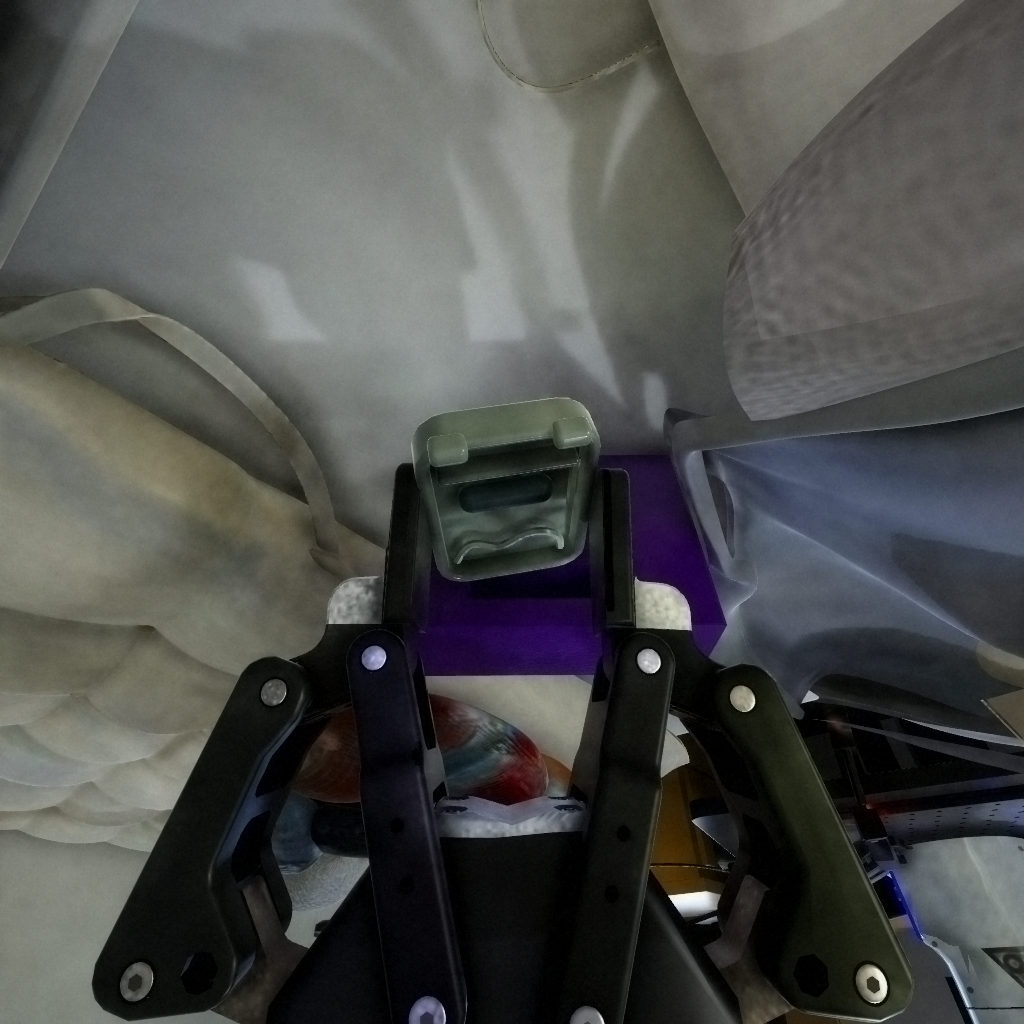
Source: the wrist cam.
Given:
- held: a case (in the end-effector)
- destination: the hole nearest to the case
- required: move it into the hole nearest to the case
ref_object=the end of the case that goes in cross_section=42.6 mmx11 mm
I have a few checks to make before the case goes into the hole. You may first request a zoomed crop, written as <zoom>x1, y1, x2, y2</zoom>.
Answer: <zoom>330, 350, 690, 710</zoom>
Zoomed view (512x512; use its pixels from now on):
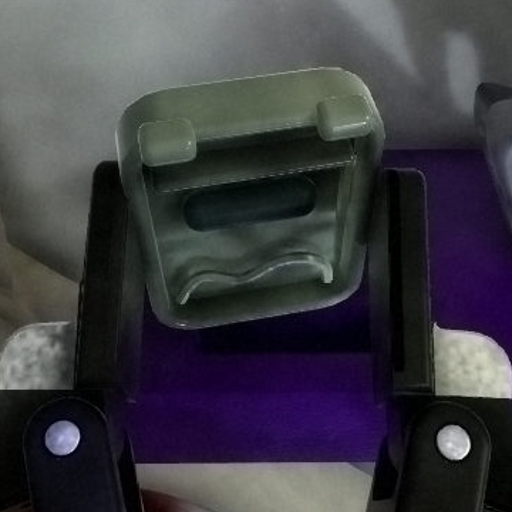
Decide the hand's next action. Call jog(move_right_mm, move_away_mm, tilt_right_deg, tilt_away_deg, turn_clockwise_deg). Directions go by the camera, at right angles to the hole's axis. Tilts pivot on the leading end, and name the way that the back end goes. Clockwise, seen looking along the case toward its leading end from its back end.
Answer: jog(8.4, -1.2, 0, 4, 11)
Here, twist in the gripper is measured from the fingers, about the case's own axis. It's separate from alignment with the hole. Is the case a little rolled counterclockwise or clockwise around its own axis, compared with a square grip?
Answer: counterclockwise
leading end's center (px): [257, 299]
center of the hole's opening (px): [295, 328]
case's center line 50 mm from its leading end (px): [254, 126]
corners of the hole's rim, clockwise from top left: [196, 307], [391, 305], [399, 351], [193, 353]
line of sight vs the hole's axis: 36°
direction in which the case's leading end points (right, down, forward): [0.01, 0.62, 0.78]
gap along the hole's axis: 8.6 mm
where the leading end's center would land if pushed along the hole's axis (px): [257, 323]
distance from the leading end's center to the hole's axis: 8.5 mm
